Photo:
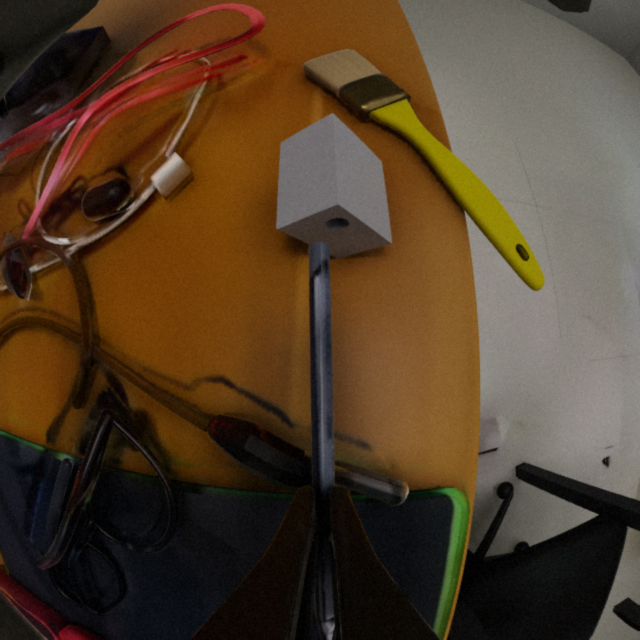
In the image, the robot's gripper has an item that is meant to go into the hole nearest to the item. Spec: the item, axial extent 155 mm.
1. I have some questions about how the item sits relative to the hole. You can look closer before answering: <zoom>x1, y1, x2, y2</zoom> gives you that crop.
<zoom>240, 160, 400, 320</zoom>
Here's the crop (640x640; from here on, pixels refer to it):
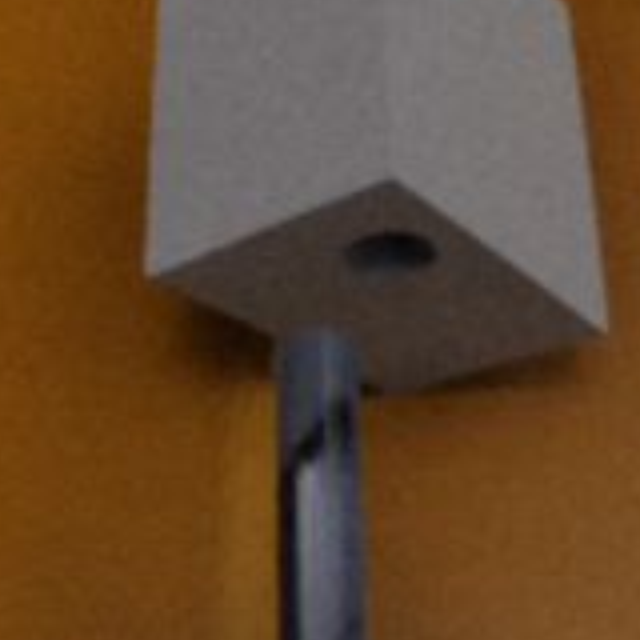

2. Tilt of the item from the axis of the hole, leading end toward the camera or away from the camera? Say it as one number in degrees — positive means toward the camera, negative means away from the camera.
-0.3

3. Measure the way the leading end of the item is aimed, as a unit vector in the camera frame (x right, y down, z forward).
[-0.02, -0.98, 0.19]

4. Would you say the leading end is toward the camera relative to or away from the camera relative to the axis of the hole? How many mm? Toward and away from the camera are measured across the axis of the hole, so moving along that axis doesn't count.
toward, 2 mm

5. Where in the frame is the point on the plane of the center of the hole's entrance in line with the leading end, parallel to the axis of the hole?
[313, 246]

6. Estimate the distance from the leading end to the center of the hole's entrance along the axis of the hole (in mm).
10 mm

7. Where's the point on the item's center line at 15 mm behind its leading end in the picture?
[319, 512]

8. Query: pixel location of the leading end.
[315, 346]

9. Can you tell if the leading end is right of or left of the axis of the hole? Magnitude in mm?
left, 7 mm

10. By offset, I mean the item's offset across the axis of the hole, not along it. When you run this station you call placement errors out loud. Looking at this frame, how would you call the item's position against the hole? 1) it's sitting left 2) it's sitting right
1

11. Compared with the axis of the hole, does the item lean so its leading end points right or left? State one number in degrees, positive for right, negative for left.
-0.2

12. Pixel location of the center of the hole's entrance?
[390, 255]

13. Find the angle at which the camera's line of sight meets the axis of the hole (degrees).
61.8°

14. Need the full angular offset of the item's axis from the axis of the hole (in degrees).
0.3°
